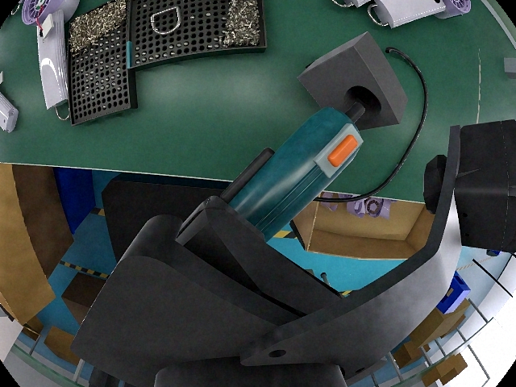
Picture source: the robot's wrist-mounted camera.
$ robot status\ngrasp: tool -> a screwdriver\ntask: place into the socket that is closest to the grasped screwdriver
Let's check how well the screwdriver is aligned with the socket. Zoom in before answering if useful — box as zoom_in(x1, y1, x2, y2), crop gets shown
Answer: zoom_in(260, 60, 410, 210)
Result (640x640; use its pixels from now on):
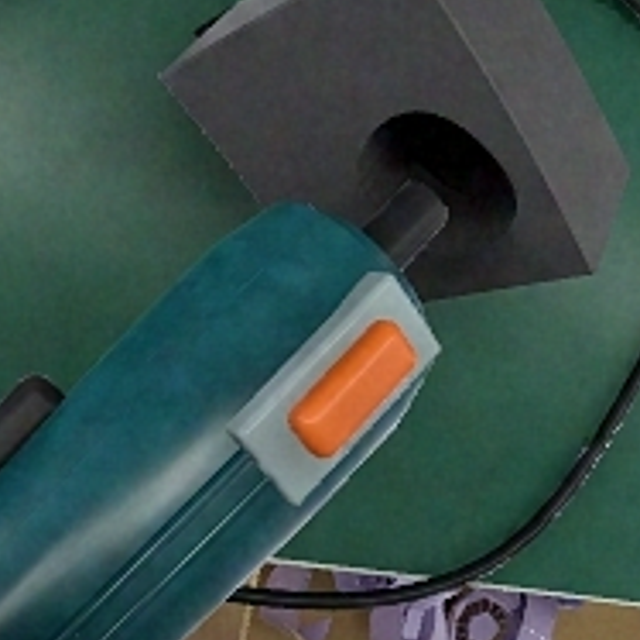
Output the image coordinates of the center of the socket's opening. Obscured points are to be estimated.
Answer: (434, 187)
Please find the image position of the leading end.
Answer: (426, 201)
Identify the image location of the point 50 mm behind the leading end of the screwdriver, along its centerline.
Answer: (224, 414)
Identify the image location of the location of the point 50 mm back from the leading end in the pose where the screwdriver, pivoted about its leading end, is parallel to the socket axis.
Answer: (293, 414)
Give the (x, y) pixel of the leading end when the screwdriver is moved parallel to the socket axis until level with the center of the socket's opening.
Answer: (436, 185)
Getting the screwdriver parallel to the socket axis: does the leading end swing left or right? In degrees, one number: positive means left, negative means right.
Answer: +10
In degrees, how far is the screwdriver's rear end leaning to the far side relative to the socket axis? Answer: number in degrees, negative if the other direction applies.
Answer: +19
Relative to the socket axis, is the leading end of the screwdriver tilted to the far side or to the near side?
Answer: near side
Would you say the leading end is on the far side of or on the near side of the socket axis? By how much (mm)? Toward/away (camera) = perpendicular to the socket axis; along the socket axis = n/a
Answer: near side, 0.5 mm
